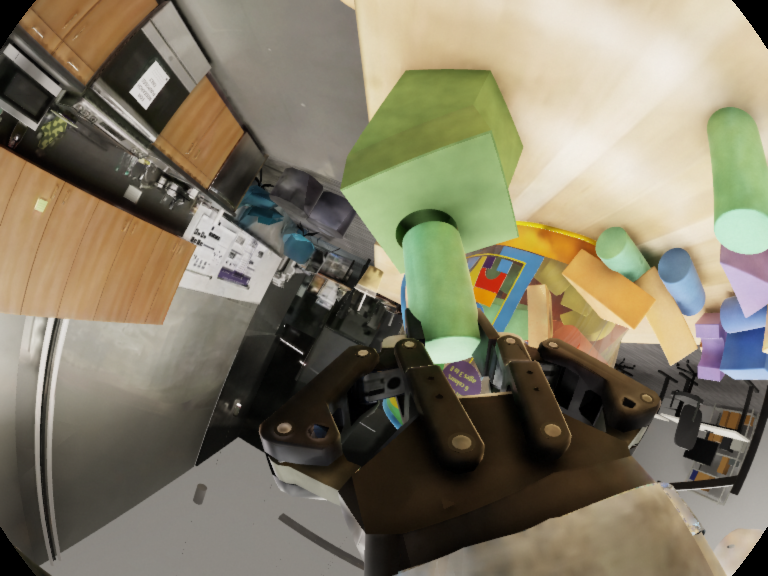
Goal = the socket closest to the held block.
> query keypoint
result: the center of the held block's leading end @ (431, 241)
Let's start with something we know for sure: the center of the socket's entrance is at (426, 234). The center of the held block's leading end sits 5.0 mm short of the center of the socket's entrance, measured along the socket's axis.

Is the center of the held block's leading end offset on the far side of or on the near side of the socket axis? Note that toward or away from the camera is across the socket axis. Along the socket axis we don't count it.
Far side
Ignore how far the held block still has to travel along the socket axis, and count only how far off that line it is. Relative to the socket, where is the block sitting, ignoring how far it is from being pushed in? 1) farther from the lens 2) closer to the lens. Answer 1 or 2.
1
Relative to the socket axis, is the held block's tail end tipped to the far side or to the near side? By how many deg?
5° to the far side
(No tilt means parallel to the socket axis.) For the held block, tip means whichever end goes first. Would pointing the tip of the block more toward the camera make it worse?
Yes
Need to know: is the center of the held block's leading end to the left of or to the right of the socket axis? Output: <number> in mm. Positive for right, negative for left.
2.2
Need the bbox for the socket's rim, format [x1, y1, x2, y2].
[395, 209, 458, 255]
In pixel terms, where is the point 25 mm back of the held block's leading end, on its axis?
(436, 273)
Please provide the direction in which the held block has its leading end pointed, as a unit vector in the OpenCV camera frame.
[-0.02, -0.83, 0.55]
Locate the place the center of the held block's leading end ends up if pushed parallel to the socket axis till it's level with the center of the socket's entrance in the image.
(430, 236)
